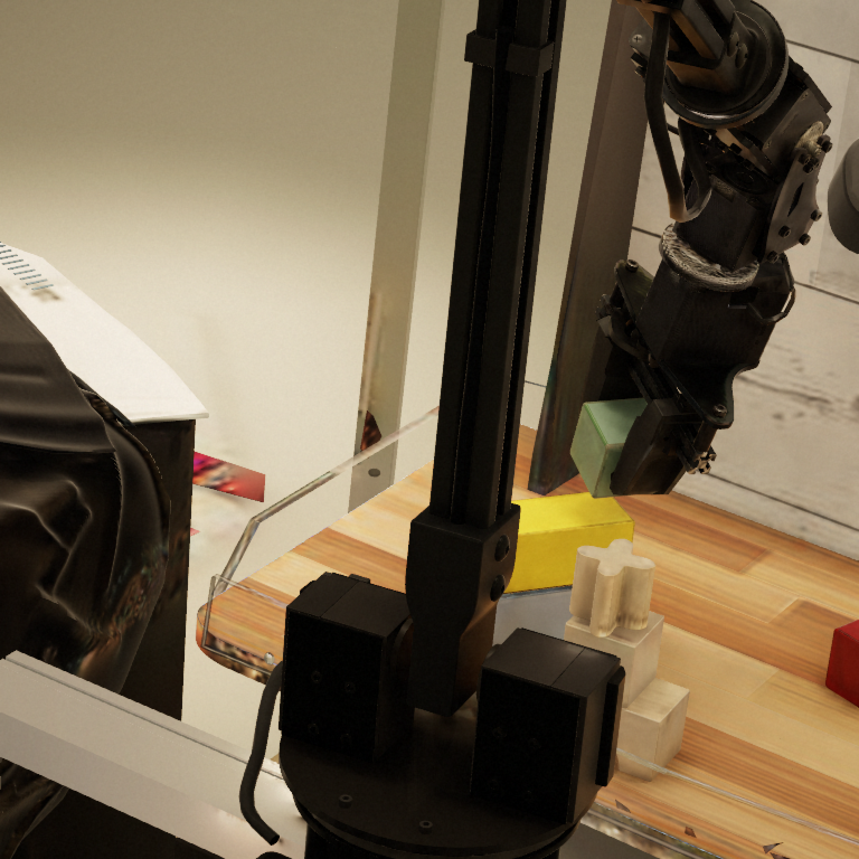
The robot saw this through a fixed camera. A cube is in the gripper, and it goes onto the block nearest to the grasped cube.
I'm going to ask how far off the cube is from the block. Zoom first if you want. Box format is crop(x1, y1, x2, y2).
crop(310, 280, 740, 710)
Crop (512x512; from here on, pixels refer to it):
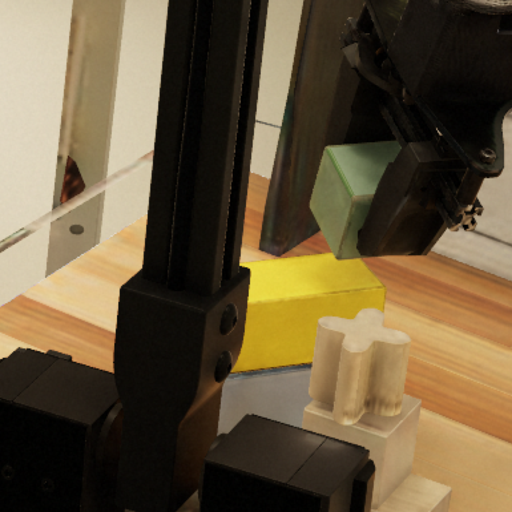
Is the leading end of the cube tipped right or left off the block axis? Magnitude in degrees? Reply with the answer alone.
6 deg left
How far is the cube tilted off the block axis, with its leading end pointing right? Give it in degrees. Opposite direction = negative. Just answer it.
-6
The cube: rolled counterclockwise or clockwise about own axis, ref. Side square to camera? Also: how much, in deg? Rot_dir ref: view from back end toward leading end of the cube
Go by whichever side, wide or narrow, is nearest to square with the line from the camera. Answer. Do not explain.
31 deg counterclockwise
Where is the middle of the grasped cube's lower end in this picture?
x=360, y=231
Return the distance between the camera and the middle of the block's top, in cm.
127.3 cm
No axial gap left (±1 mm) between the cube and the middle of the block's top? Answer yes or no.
no
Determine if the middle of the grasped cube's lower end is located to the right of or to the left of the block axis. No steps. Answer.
right
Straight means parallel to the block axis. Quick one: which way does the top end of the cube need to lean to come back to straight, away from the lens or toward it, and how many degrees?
Away from the lens, 13°
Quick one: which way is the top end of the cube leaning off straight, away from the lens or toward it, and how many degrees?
Toward the lens, 13°
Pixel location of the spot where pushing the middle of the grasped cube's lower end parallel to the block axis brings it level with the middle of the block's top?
x=353, y=284
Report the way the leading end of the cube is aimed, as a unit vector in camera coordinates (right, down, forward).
[-0.17, 0.74, 0.64]
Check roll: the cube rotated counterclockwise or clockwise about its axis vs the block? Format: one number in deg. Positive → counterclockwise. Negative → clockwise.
-2
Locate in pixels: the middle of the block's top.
x=293, y=276
